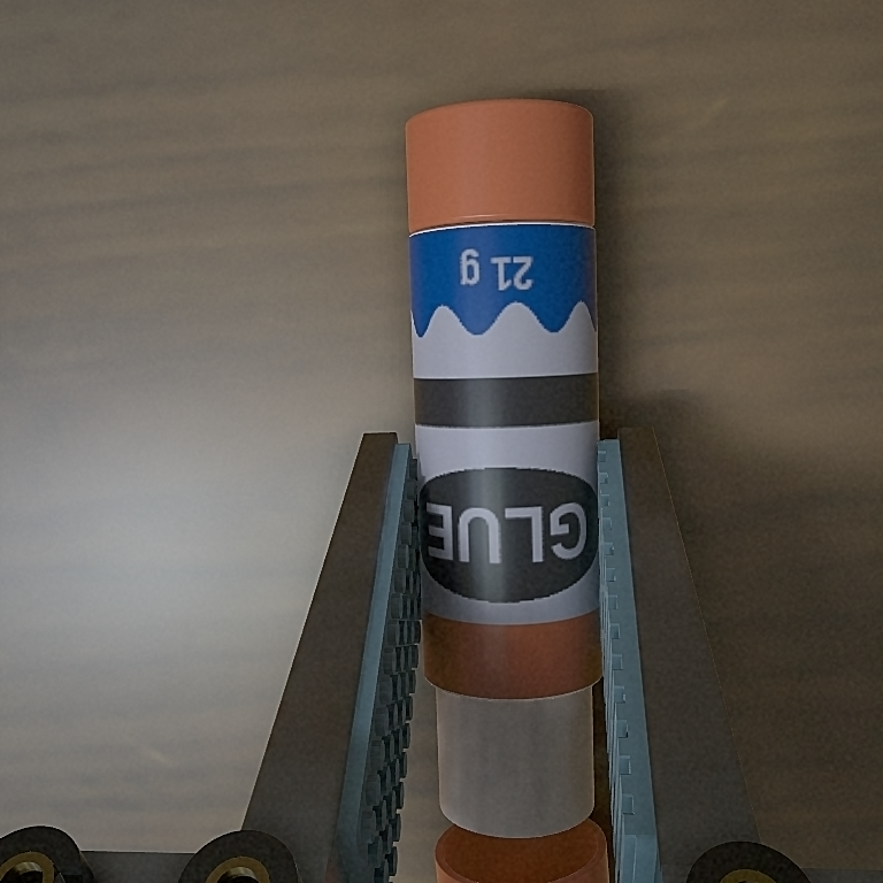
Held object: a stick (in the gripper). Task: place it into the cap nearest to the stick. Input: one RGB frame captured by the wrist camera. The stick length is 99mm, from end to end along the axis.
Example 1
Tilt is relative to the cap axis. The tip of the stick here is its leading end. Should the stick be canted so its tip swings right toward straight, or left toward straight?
Right

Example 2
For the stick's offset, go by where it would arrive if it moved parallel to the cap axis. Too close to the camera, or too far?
Too close.

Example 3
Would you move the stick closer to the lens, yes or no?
No

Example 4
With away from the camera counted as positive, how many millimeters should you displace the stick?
3 mm
